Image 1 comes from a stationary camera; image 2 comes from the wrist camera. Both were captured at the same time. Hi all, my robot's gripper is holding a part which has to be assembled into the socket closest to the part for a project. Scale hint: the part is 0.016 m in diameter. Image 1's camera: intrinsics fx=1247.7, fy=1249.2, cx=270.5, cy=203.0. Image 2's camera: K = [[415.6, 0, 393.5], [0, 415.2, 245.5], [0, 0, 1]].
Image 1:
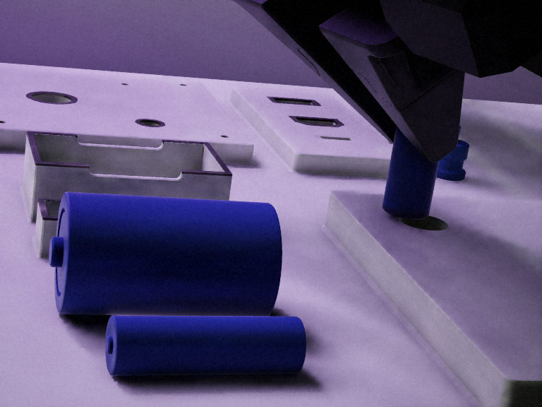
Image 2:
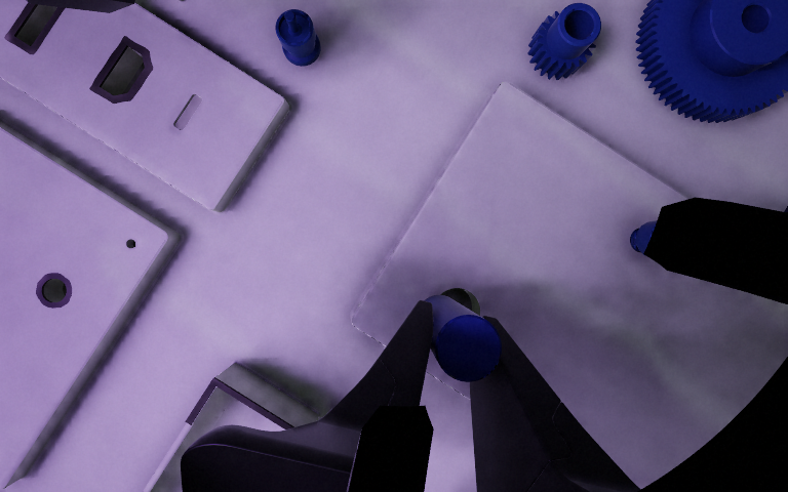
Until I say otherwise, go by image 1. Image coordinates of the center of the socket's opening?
(423, 221)
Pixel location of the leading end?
(405, 211)
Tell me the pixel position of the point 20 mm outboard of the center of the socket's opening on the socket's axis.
(433, 164)
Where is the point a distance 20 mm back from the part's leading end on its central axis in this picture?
(415, 155)
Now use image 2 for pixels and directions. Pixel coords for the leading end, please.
(438, 317)
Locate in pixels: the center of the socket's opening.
(456, 311)
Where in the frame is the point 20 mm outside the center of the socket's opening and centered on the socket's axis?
(468, 320)
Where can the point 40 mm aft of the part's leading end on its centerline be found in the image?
(461, 340)
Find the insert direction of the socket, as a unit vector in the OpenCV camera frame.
[-0.03, 0.02, 1.00]
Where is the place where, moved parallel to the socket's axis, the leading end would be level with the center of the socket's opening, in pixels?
(438, 316)
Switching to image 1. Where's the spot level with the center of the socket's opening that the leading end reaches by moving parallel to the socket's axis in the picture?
(404, 216)
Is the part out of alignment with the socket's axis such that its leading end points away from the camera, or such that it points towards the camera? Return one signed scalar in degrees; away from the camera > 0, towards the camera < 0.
0
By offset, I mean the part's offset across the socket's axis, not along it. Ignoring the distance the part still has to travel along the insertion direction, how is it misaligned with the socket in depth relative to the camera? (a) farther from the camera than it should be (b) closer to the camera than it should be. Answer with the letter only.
a
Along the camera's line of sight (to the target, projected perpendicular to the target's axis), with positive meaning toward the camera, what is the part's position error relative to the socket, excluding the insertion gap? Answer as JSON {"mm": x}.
{"mm": -2.3}
